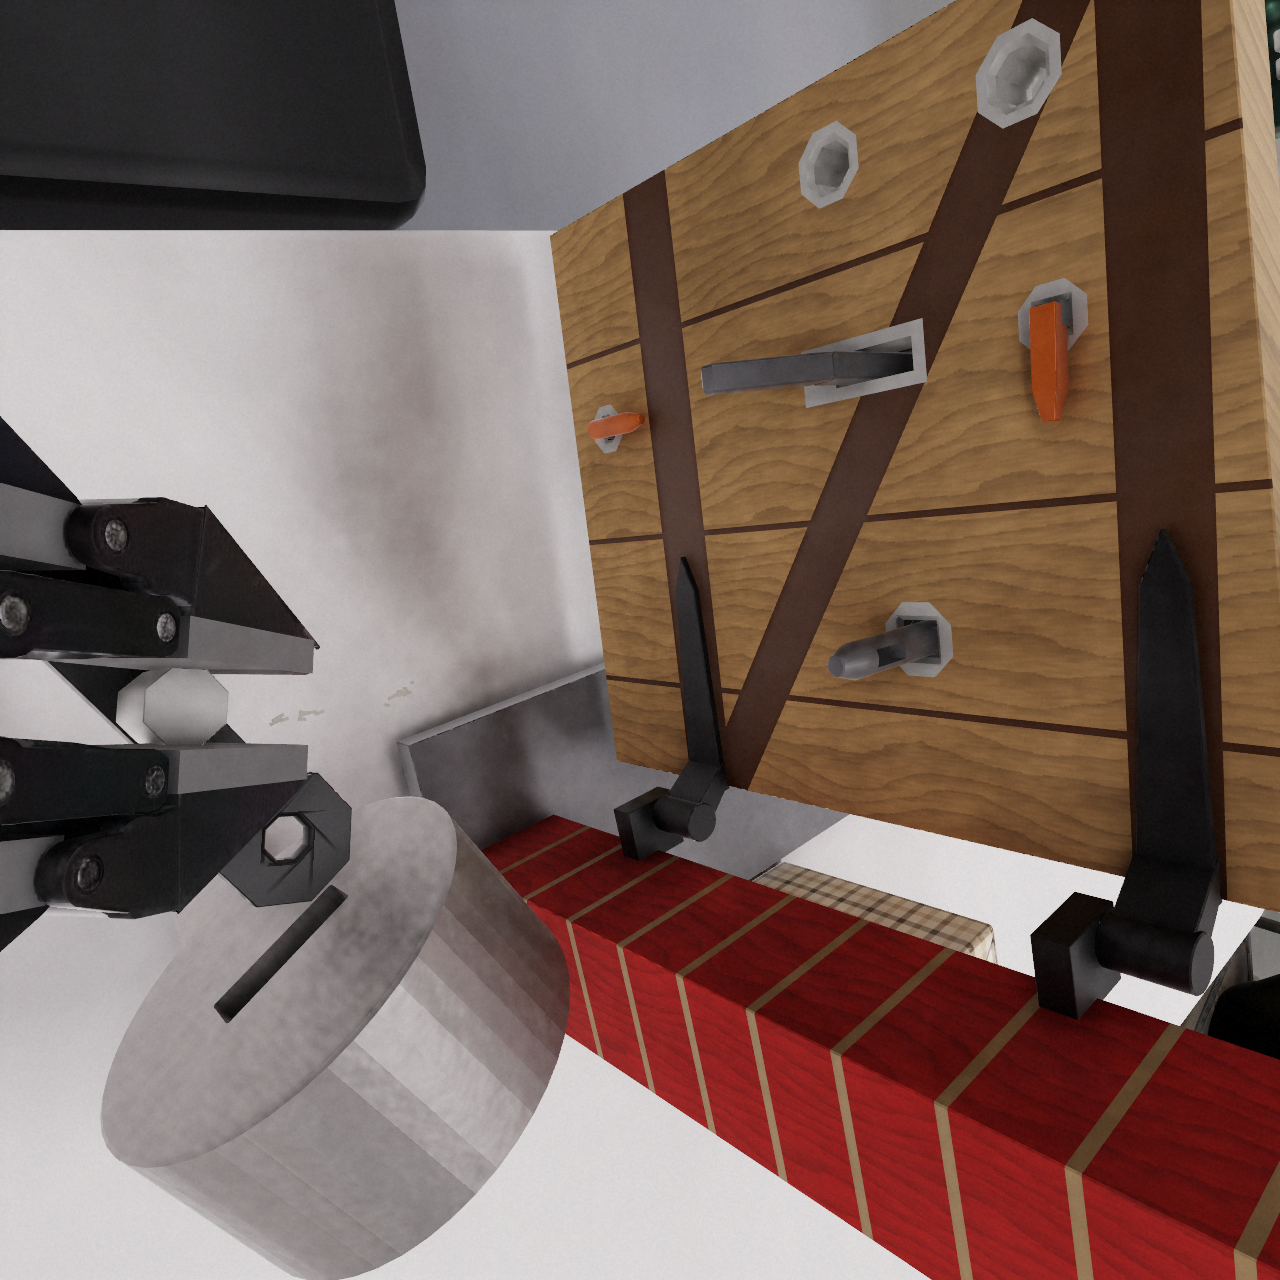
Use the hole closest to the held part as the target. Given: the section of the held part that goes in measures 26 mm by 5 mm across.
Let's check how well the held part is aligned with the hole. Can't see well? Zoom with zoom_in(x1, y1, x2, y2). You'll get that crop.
zoom_in(0, 440, 640, 1080)
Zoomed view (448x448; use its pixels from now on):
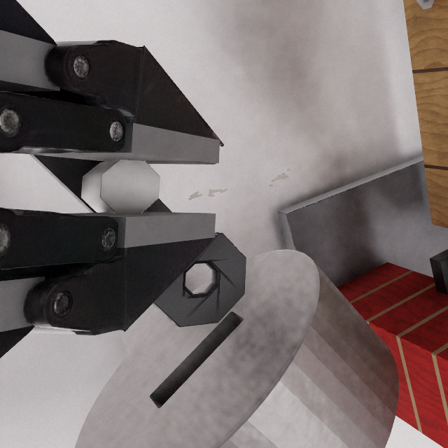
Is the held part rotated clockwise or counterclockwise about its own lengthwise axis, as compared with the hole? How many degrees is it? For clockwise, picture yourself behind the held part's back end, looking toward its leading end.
counterclockwise, 5°
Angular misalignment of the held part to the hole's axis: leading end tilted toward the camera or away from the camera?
toward
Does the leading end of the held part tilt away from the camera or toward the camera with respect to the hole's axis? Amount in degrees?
toward, 3°
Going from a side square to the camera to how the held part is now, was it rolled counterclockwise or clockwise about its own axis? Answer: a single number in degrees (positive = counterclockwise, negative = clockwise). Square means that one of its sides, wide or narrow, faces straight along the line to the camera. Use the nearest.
9
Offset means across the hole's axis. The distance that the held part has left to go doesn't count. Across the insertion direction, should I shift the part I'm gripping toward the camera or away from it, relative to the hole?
I should shift it away from the camera.
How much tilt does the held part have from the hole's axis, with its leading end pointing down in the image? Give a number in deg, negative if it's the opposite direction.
0
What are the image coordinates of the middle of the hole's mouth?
(197, 357)
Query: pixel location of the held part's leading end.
(228, 307)
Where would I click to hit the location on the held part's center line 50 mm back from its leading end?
(104, 185)
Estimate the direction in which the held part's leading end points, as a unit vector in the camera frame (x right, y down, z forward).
[0.53, 0.76, 0.38]
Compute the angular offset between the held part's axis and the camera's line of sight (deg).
68°
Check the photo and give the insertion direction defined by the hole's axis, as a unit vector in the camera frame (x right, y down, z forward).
[0.49, 0.76, 0.43]
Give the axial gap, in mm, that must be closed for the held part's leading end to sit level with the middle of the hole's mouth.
5 mm
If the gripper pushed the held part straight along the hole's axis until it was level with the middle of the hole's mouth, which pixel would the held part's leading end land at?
(239, 317)
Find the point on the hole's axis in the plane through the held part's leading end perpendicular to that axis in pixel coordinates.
(186, 346)
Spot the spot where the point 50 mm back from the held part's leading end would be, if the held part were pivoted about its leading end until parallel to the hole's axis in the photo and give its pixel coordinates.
(106, 185)
